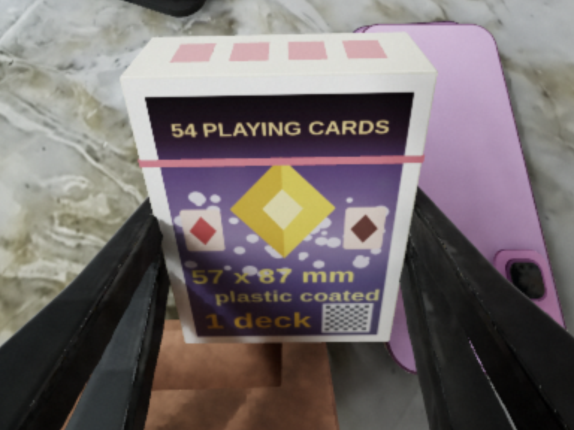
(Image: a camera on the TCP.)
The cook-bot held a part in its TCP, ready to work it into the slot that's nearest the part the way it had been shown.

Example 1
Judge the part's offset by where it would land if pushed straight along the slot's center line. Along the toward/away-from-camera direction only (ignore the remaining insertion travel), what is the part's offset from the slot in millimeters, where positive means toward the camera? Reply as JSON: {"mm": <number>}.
{"mm": 5.4}
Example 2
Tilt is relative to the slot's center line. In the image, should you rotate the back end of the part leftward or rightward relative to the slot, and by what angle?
Rightward, 4°
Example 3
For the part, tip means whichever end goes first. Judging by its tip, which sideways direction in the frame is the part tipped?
Right
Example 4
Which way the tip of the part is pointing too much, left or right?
It points too much to the right.
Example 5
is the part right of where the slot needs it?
yes
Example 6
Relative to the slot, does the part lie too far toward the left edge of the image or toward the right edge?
It lies too far toward the right edge.
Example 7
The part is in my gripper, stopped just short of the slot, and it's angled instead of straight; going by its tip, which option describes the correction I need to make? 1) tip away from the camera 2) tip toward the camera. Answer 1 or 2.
2
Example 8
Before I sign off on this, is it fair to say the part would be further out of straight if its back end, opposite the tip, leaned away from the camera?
No
